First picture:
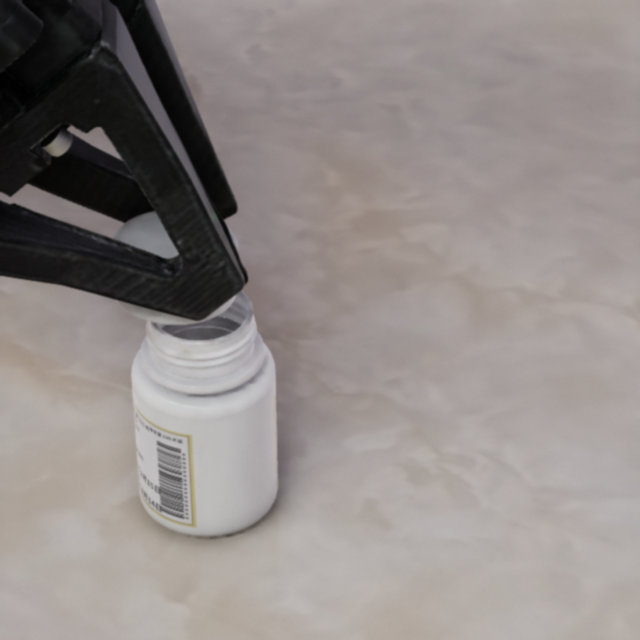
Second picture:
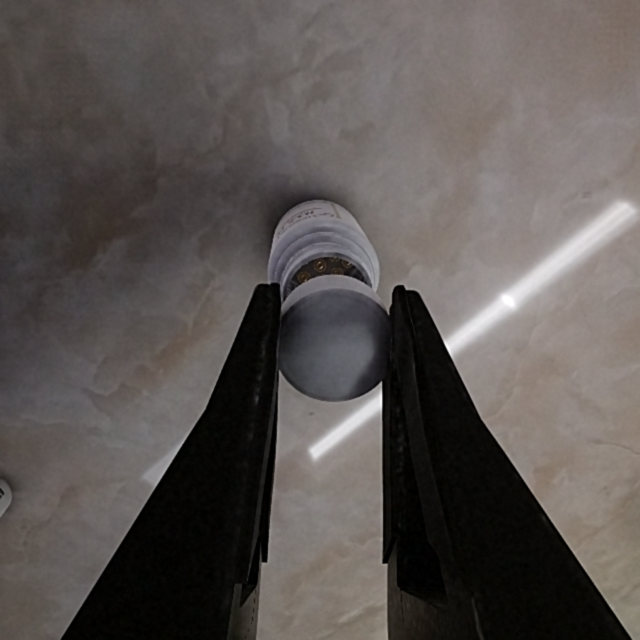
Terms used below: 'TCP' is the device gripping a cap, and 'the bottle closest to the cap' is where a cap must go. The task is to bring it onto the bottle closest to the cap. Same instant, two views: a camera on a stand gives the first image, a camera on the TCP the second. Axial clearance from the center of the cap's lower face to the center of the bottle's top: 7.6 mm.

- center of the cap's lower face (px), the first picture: [174, 288]
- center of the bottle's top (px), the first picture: [200, 310]
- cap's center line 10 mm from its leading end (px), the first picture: [175, 252]
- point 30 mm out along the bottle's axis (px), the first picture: [195, 204]
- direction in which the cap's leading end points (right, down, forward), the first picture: [-0.07, 0.81, 0.58]
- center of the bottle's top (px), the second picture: [327, 297]
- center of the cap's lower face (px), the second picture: [332, 329]
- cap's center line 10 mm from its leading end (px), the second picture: [334, 344]
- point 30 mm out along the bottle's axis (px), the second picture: [338, 348]
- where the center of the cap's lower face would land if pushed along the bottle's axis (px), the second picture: [330, 317]
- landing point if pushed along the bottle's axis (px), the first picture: [175, 314]
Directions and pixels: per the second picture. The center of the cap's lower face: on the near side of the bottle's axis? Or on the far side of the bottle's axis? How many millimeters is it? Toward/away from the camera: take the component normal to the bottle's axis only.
far side, 6.0 mm
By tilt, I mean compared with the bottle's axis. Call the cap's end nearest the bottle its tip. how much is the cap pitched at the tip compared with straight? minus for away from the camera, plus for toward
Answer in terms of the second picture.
-5°
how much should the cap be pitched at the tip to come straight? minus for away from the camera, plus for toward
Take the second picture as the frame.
+5°
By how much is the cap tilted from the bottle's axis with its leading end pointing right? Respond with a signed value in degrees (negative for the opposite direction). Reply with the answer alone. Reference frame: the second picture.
1
